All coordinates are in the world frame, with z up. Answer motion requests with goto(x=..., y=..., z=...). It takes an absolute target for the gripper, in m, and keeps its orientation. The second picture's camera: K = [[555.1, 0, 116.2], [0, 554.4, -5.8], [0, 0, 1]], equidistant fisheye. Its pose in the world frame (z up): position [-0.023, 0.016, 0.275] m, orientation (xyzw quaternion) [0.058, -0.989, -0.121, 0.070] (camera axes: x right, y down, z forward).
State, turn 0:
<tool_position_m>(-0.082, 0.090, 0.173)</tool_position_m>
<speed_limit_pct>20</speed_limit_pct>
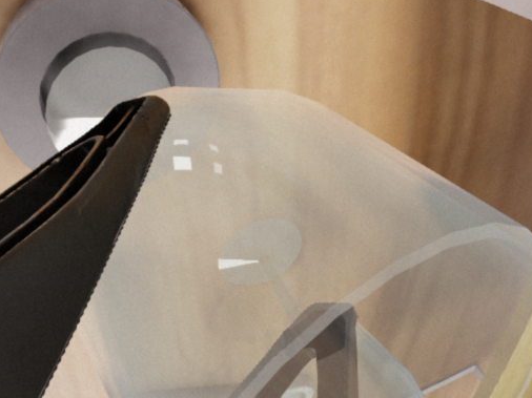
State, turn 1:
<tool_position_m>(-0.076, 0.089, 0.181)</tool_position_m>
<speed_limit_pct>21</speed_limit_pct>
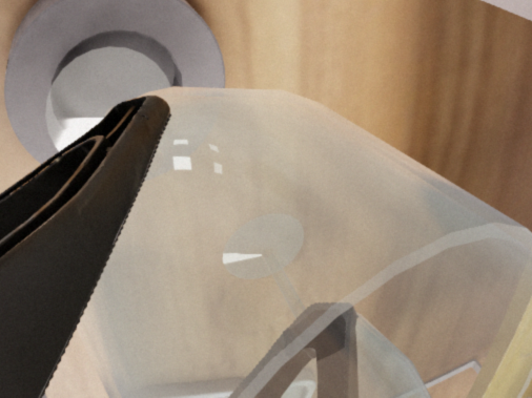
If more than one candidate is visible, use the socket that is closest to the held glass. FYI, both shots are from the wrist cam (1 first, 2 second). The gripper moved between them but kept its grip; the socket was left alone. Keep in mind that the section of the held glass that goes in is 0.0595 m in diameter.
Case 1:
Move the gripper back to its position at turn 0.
goto(x=-0.082, y=0.090, z=0.173)
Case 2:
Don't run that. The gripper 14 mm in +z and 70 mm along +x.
goto(x=-0.006, y=0.089, z=0.195)
